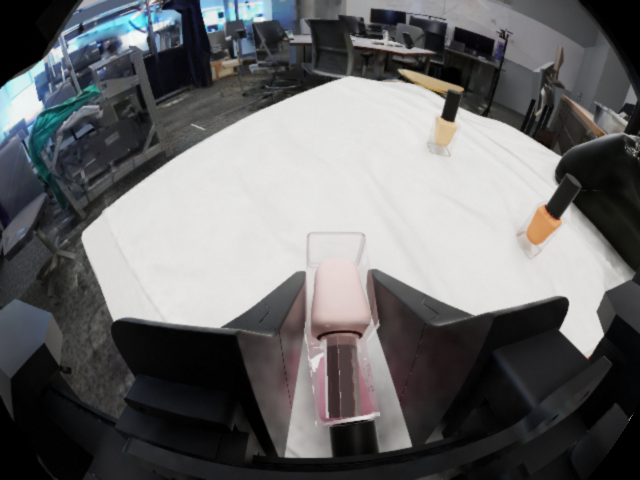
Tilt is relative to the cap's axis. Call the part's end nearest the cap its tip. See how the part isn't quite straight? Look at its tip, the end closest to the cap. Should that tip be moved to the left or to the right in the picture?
Right
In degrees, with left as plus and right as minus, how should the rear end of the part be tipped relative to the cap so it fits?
+5°
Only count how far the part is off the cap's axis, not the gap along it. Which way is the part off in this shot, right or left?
It's off to the left.
